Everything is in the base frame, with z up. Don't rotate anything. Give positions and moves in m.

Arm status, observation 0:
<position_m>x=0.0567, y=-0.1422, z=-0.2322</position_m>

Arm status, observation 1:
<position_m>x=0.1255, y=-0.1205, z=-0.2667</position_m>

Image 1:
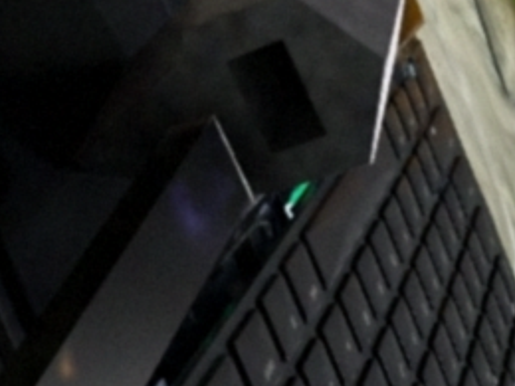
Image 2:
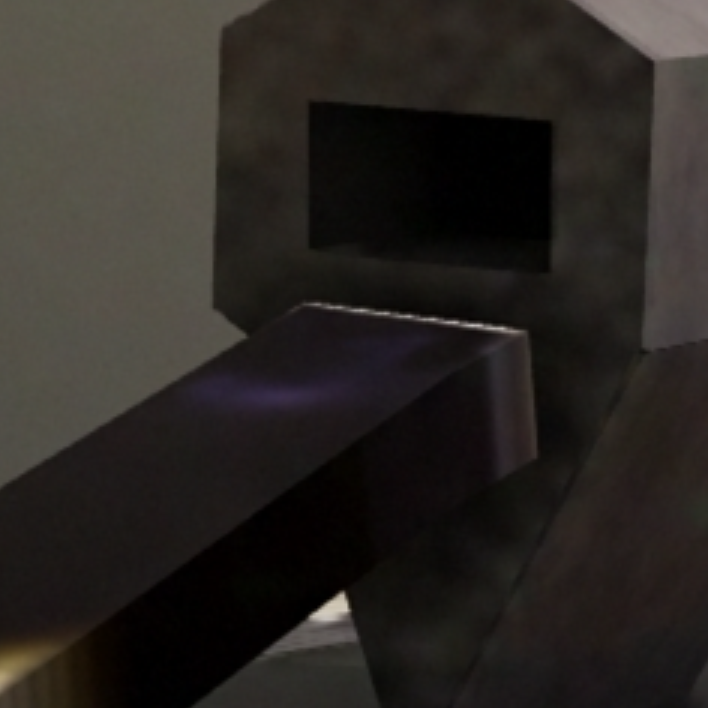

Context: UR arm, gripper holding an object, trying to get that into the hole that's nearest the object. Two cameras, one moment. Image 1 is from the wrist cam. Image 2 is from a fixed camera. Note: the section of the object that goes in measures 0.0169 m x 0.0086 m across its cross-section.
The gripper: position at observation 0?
x=0.0567, y=-0.1422, z=-0.2322
